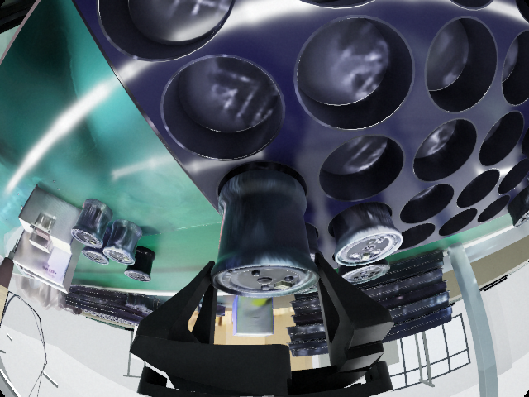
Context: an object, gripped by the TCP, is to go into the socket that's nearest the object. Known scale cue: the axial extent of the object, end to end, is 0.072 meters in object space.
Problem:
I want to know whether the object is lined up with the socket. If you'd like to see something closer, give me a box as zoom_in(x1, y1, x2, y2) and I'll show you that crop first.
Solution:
zoom_in(130, 110, 340, 320)
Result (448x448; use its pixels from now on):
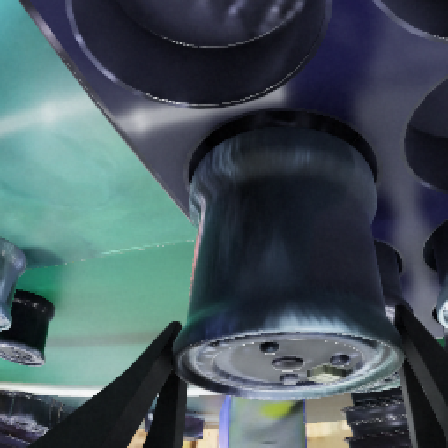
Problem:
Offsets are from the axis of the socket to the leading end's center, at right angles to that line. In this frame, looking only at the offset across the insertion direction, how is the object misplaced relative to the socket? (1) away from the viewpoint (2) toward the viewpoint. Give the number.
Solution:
1
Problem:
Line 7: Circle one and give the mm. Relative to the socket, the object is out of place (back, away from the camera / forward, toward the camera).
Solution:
Back, away from the camera, 3.3 mm
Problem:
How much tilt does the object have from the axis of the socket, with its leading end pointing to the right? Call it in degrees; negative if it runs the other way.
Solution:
-1
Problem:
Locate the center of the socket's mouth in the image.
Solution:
(283, 180)
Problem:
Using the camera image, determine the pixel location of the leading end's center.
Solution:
(282, 191)
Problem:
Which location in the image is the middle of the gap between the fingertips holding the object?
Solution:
(287, 326)
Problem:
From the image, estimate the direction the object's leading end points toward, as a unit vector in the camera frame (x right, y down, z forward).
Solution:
[-0.03, -0.77, 0.63]
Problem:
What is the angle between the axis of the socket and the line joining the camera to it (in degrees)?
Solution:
50°
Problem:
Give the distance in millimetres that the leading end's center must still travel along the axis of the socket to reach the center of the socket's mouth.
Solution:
2.4 mm
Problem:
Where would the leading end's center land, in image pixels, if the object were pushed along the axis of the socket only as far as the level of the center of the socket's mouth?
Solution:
(282, 186)
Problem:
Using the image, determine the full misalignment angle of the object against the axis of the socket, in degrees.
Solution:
1°
